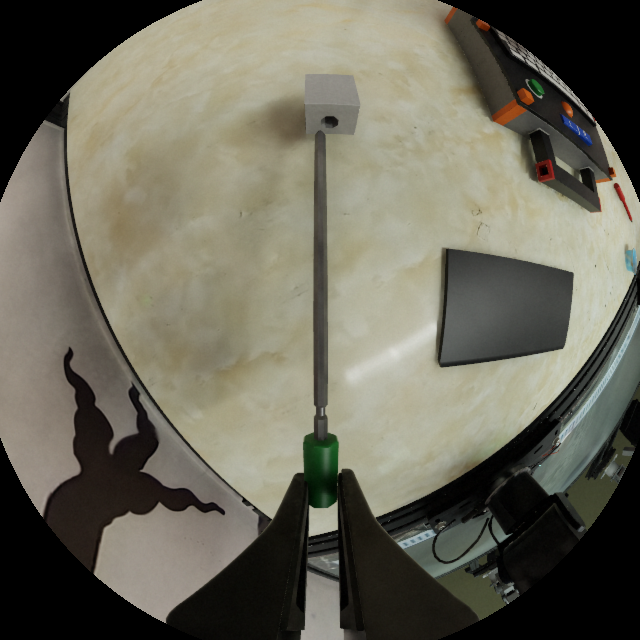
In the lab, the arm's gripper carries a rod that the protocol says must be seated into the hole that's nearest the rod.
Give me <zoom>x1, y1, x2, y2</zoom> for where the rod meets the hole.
<zoom>270, 90, 370, 190</zoom>
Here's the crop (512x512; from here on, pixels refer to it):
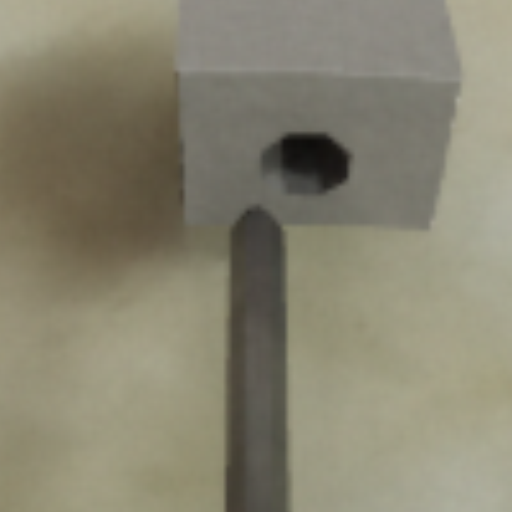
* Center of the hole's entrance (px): (305, 165)
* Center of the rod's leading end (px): (256, 212)
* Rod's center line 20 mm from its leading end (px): (256, 356)
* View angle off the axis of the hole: 40°
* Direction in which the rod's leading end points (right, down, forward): [0.00, -1.00, 0.05]
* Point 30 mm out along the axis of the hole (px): (320, 384)
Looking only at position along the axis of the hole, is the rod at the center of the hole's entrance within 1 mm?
No
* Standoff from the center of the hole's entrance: 5.7 mm
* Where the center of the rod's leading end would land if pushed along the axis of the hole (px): (255, 176)
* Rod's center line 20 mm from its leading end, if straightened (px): (262, 358)
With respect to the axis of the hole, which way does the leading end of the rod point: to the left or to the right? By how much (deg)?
1° right
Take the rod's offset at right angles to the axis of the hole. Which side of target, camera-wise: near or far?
Far.
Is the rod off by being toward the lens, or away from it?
Away from the lens, 1.3 mm.
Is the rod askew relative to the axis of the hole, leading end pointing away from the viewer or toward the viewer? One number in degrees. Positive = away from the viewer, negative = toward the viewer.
1
